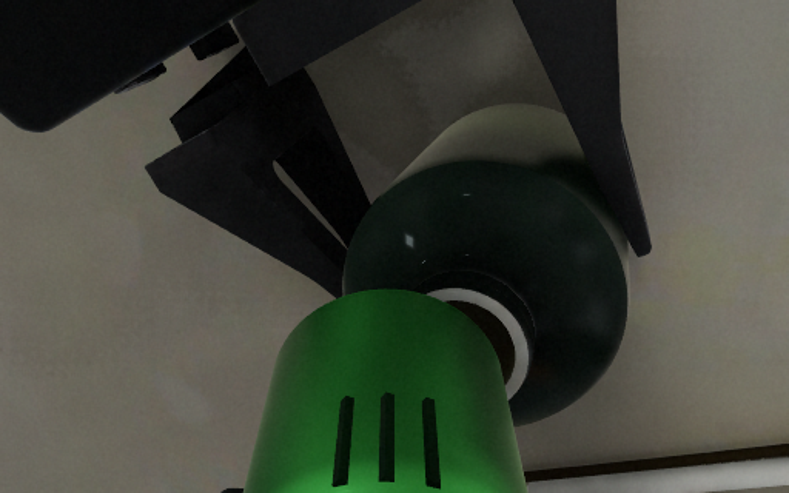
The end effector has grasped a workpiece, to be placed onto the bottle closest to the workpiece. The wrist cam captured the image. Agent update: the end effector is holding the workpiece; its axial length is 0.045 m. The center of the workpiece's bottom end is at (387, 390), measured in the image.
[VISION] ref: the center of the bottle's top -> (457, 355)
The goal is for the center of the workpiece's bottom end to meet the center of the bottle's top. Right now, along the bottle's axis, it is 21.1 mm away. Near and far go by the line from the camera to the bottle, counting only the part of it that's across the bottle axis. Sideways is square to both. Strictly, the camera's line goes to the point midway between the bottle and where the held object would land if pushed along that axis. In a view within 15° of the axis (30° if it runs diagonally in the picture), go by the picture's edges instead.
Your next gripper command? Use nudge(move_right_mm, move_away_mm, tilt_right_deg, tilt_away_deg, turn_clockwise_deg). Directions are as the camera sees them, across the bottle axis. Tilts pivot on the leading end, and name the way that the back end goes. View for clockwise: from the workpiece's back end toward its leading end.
nudge(8.2, 0.0, -15, 0, 0)
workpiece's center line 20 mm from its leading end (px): (386, 472)
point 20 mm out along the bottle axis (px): (436, 409)
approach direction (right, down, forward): [0.24, -0.31, 0.92]
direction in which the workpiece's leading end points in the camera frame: [0.00, -0.40, 0.91]
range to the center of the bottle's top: 15.4 cm
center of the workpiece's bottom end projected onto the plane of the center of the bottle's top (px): (416, 336)
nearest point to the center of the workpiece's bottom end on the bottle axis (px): (434, 413)
